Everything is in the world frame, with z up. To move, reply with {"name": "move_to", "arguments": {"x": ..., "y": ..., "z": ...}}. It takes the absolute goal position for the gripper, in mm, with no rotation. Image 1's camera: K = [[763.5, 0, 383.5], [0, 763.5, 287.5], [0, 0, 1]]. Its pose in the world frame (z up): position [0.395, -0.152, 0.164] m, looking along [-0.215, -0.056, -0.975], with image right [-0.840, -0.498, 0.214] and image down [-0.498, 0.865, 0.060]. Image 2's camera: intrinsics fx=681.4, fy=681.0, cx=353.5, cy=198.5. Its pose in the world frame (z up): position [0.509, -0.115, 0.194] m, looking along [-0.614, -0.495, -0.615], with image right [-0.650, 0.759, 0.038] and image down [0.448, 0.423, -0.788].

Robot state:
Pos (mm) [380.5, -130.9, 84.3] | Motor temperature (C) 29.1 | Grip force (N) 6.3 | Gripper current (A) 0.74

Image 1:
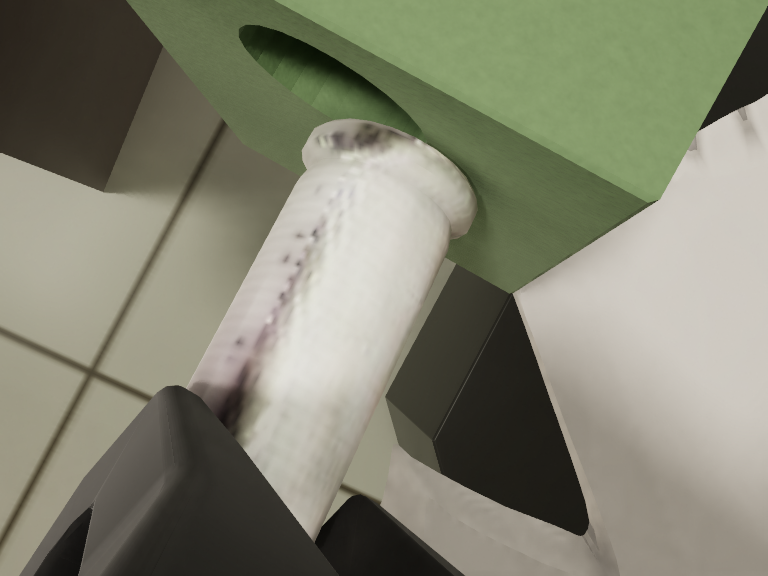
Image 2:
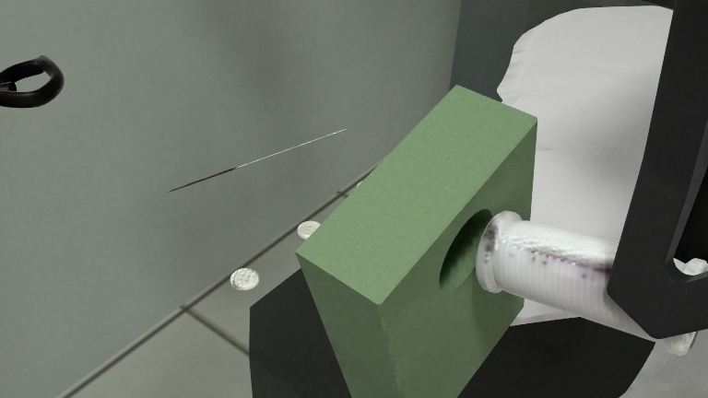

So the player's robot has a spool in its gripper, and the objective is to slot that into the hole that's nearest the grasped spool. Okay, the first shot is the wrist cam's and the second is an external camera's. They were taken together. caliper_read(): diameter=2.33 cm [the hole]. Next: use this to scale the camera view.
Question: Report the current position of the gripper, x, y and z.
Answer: [380.5, -130.9, 84.3]
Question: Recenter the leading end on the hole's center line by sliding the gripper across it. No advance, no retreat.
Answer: {"name": "move_to", "arguments": {"x": 391.5, "y": -130.9, "z": 89.6}}
